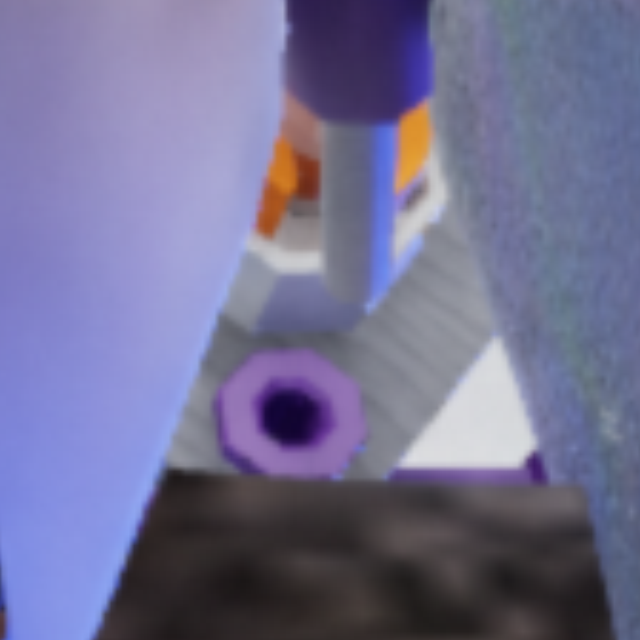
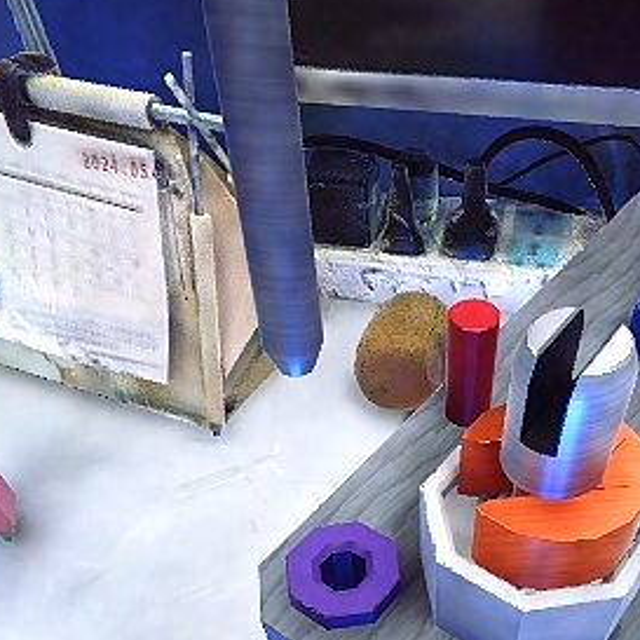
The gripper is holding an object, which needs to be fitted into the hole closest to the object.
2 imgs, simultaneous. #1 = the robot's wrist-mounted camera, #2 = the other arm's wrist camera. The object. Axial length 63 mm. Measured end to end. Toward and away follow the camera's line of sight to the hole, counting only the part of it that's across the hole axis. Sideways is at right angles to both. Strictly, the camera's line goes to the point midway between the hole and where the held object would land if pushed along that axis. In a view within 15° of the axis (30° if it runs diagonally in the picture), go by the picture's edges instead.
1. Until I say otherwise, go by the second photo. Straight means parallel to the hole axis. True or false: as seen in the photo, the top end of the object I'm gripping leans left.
False
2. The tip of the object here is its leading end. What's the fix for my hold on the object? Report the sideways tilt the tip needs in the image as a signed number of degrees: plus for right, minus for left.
3°
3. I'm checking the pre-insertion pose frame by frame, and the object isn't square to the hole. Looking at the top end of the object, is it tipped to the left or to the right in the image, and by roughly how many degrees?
To the right, about 3°
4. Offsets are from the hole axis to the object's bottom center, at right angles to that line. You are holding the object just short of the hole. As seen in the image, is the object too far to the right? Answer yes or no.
No
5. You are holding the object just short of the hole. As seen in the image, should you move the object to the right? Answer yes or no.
Yes
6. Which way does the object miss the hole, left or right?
left
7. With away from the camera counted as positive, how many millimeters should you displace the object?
-2.2 mm
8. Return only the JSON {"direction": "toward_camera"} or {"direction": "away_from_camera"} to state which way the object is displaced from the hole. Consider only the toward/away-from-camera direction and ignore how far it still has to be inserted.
{"direction": "away_from_camera"}
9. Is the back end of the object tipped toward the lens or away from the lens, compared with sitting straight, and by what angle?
Away from the lens, 14°
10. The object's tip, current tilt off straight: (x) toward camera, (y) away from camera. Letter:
x
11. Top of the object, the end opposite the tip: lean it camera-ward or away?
Camera-ward
